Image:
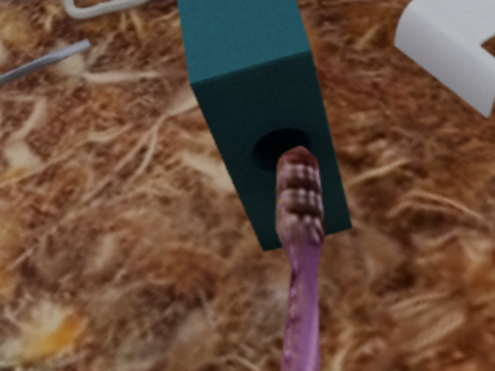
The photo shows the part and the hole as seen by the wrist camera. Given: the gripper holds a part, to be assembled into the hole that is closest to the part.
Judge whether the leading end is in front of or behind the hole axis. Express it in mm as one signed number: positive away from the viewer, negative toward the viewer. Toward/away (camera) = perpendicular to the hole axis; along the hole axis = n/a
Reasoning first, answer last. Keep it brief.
Leading end at (298, 155), hole at (280, 150)
Gap along the axis ≈ 4.3 mm
Pushed straight in, it lands at (295, 143)
Its miss has a component of 3.7 px toward the viewer
Scale that way ≈ 2.15 px/mm
Offset = 3.7 / 2.15 = 1.7 mm
Final answer: -1.7

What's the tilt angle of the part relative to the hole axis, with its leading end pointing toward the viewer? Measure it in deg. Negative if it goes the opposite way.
-7

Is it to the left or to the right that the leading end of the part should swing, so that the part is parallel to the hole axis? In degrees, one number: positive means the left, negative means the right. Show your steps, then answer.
Leading end at (298, 155)
50 mm back along its center line: (298, 309)
If it were straight, that would be at (340, 313)
The difference has a component of 39.2 px to the left
At about 4.13 px/mm, that's 39.2 / 4.13 = 9.5 mm
Its tail end leans asin(9.5 / 50) = 11° that way, so its leading end points to the right
Final answer: 11
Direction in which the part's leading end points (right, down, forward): [-0.03, -0.76, 0.65]
